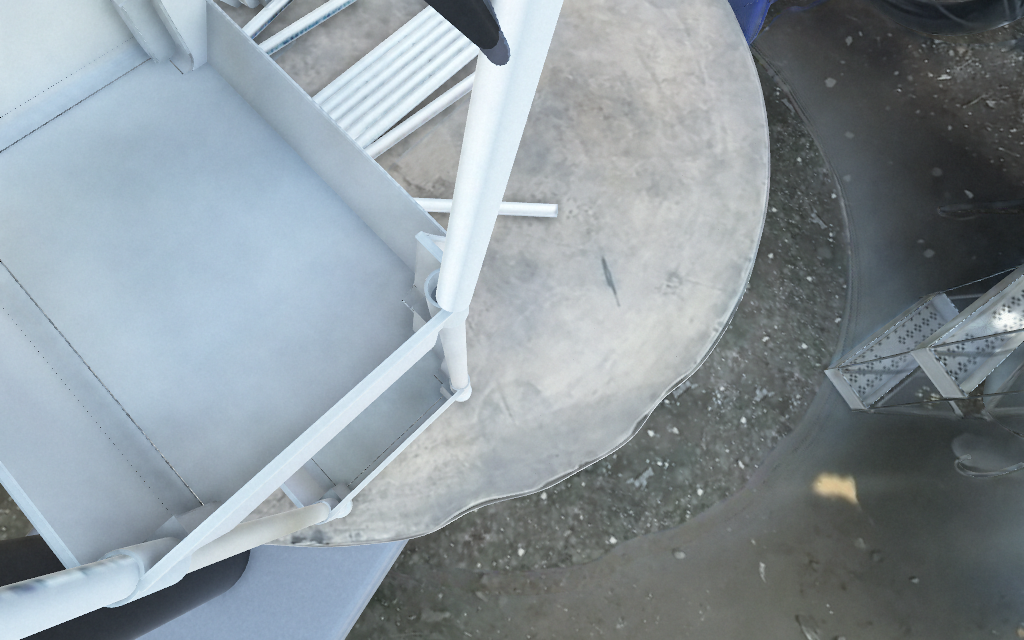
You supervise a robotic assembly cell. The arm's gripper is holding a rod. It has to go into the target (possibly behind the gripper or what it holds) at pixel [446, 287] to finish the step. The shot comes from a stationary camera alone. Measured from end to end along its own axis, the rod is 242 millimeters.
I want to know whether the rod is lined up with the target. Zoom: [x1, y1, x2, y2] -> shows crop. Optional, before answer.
[360, 220, 520, 380]
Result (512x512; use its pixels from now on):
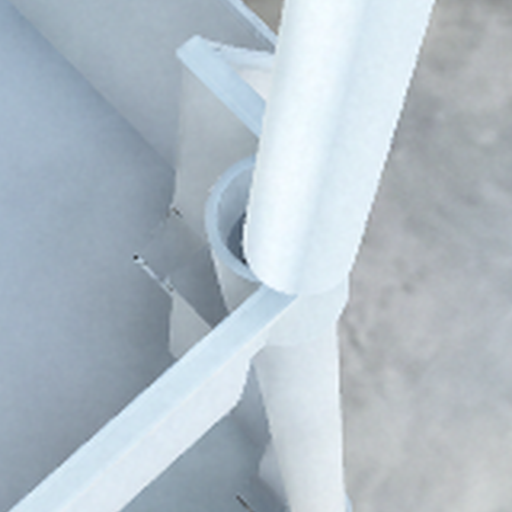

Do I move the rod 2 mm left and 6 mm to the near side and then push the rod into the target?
Not yet. That move goes the wrong way. Swing the rod's top 10° left and 10° to the near side, pivoting on its bottom. Shift the rod 2 mm left and 6 mm to the far side. Then guide it straight in.

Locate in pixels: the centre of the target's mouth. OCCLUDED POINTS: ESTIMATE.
[276, 216]

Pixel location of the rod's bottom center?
[299, 246]

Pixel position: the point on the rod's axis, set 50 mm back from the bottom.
[356, 8]

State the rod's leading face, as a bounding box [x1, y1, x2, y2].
[242, 196, 355, 297]

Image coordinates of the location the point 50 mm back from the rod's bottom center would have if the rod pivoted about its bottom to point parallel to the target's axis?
[282, 88]

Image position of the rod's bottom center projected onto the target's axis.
[274, 206]

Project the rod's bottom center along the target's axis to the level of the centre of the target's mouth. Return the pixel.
[300, 255]
